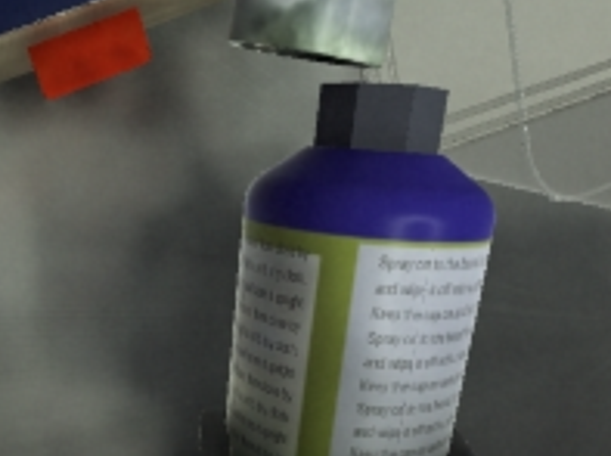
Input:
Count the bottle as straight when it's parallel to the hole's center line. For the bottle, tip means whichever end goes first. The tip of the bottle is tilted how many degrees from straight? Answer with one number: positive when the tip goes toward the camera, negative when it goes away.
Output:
-4°
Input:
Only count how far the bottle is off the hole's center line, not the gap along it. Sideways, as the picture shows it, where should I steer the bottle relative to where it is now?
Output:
Further left
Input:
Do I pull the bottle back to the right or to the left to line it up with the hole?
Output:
left
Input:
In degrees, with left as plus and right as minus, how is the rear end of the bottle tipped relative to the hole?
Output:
-6°
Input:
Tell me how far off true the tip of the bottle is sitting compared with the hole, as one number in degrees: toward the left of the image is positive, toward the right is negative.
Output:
6°
